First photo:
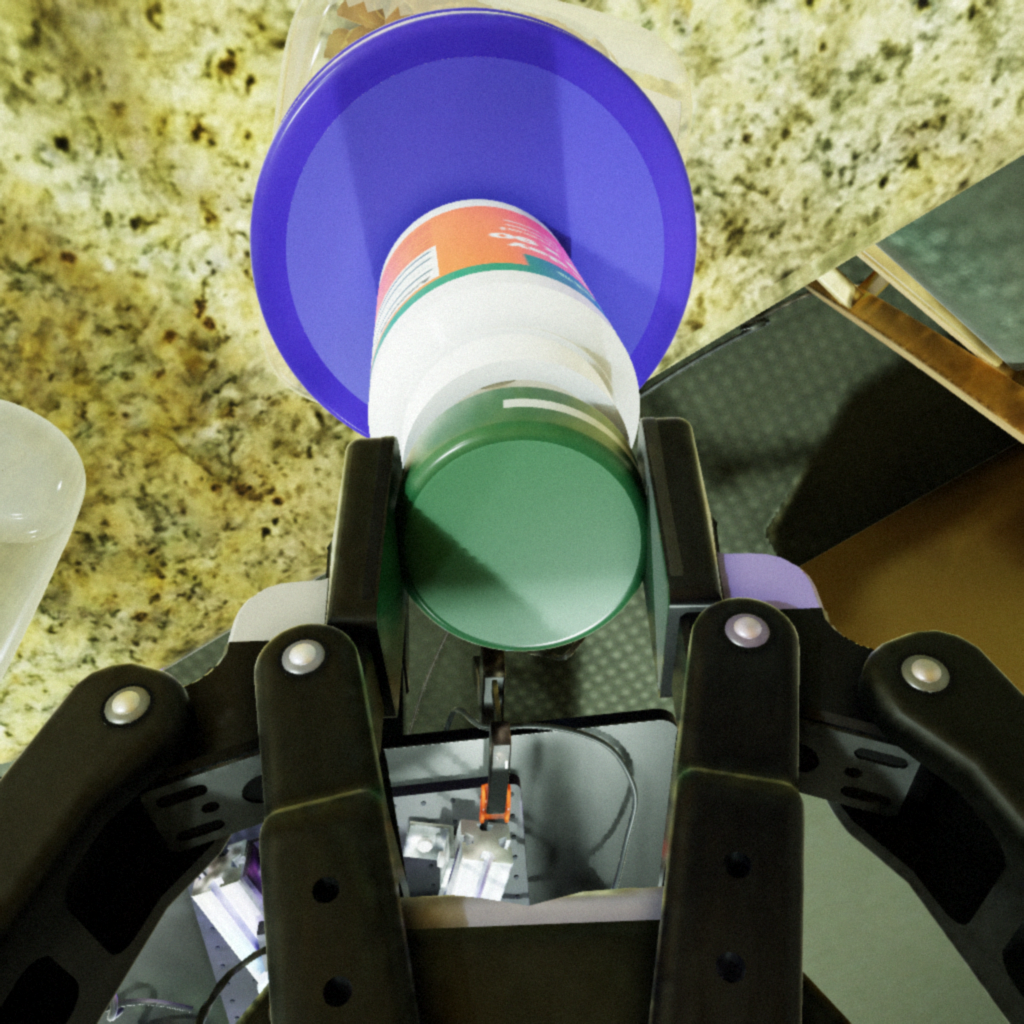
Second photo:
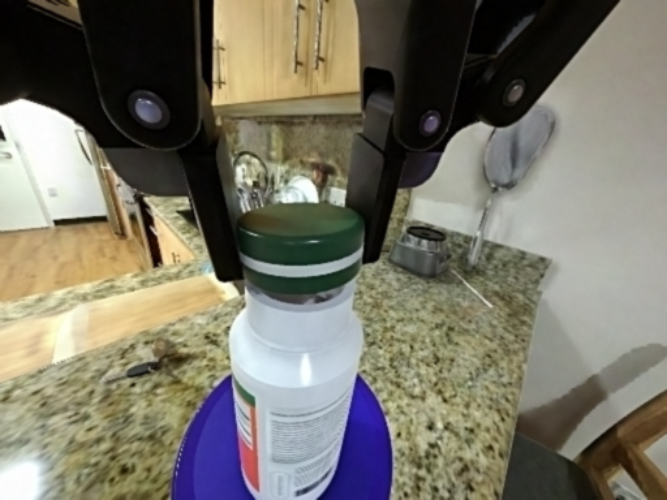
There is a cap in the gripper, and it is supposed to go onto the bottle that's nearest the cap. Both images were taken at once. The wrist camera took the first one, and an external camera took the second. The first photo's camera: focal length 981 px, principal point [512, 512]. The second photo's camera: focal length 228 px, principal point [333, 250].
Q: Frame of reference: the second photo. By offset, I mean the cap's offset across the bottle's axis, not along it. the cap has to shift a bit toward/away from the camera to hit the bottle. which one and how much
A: away, 1.9 mm
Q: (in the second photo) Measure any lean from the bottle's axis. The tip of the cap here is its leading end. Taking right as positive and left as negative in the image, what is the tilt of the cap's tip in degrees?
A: 4.8°
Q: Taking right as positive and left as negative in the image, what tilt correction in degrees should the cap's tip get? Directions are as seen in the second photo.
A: -4.8°
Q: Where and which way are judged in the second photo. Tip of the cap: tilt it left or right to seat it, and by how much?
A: Left by 4.8°
